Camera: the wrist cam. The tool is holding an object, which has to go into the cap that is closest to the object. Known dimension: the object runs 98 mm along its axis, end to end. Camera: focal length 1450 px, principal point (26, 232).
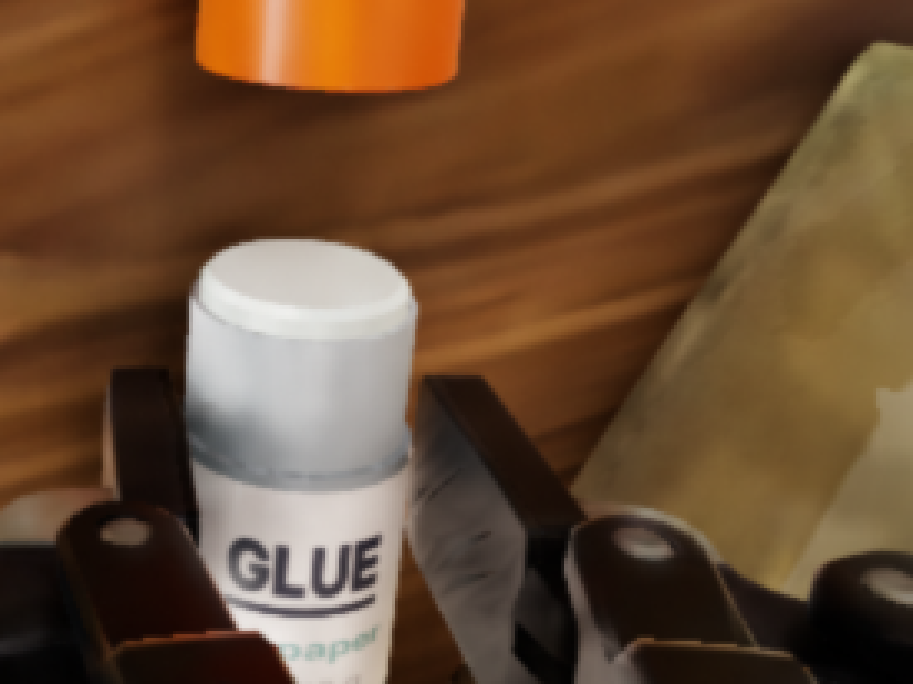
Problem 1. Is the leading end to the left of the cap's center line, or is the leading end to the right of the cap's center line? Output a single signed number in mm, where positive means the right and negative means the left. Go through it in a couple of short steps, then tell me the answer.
Leading end at (305, 270), cap at (324, 66)
Gap along the axis ≈ 21.8 mm
Pushed straight in, it lands at (321, 71)
Its miss has a component of 2.2 px to the left
Scale that way ≈ 9.65 px/mm
Offset = 2.2 / 9.65 = 0.2 mm
Answer: -0.2
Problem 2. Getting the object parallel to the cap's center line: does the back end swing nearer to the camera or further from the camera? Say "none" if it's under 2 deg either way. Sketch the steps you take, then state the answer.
Leading end at (305, 270)
30 mm back along its center line: (286, 511)
If it were straight, that would be at (284, 518)
The difference has a component of 6.9 px further from the camera
At about 4.0 px/mm, that's 6.9 / 4.0 = 1.7 mm
Its back end leans asin(1.7 / 30) = 3° that way, so its leading end points nearer to the camera
Answer: Nearer
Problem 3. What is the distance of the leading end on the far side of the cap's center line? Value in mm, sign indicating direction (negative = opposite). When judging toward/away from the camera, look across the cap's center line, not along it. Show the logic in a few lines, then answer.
Leading end at (305, 270), cap at (324, 66)
Gap along the axis ≈ 21.8 mm
Pushed straight in, it lands at (321, 71)
Its miss has a component of 5.6 px nearer to the camera
Scale that way ≈ 1.63 px/mm
Offset = 5.6 / 1.63 = 3.4 mm
Answer: -3.4
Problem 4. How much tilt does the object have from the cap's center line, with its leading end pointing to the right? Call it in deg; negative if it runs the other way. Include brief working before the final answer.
Leading end at (305, 270)
30 mm back along its center line: (286, 511)
If it were straight, that would be at (284, 518)
The difference has a component of 1.3 px to the right
At about 8.84 px/mm, that's 1.3 / 8.84 = 0.1 mm
Its back end leans asin(0.1 / 30) = 0° that way
Answer: 0
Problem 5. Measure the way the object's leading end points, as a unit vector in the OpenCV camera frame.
[0.01, -0.94, -0.34]
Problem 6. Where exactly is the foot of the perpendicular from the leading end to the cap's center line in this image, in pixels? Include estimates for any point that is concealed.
(308, 261)
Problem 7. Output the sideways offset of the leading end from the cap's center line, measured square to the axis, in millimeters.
3.4 mm
